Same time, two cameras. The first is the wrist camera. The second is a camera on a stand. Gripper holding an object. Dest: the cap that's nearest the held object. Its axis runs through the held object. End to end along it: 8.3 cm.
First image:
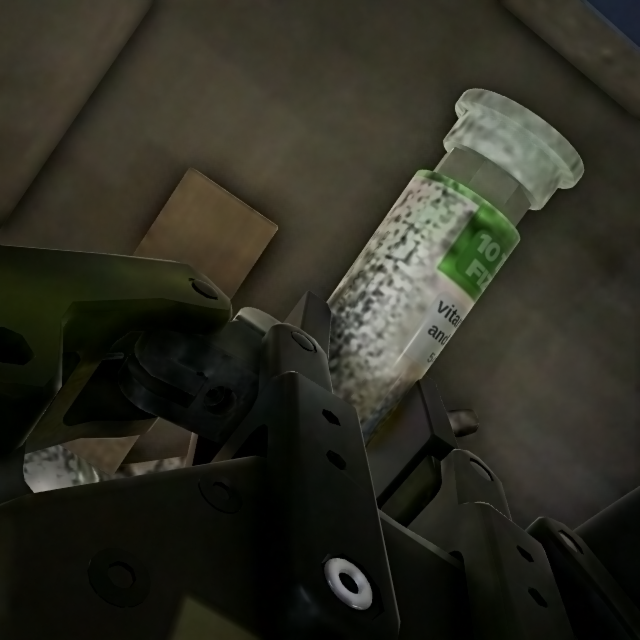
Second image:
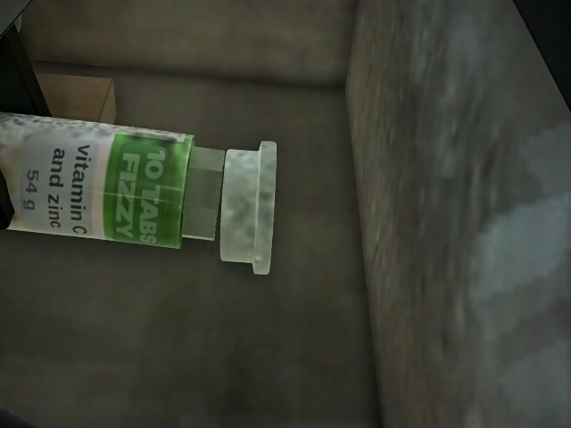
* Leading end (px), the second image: (219, 196)
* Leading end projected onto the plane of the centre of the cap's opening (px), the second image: (225, 196)
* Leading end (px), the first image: (487, 178)

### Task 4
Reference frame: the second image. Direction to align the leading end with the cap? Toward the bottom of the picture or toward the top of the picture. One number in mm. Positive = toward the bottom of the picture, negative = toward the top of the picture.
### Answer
2

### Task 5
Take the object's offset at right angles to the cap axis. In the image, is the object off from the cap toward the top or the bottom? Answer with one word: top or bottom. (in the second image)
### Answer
top
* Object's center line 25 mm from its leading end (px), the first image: (425, 265)

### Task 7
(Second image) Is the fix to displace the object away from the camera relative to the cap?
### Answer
Yes

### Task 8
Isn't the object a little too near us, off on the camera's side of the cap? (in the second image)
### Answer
Yes
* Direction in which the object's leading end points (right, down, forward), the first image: [0.58, -0.81, -0.04]
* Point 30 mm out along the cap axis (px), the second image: (107, 199)
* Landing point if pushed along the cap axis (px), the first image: (491, 173)

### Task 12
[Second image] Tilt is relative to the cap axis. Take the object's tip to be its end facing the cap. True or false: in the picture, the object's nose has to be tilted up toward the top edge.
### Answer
True

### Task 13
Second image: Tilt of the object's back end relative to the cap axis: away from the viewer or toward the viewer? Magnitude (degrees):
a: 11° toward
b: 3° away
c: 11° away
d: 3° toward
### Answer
d
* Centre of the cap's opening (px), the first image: (491, 175)
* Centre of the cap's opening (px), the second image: (225, 205)
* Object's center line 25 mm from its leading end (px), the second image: (120, 184)

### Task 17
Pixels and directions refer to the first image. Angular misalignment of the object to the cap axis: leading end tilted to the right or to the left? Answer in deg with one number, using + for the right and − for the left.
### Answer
-1

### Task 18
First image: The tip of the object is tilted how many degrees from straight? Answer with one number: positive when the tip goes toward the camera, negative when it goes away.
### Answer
-5°

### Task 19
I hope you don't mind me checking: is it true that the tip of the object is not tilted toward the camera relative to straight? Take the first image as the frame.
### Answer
Yes
